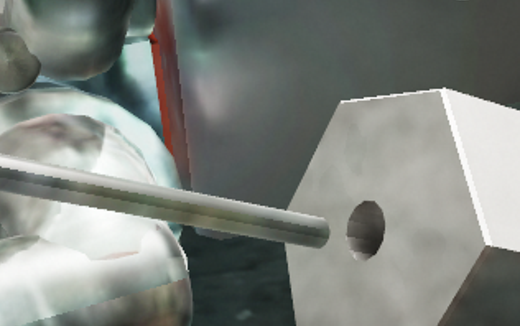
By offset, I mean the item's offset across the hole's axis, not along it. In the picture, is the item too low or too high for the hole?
It's too low in the picture.
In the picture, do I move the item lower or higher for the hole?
Move it higher in the picture.
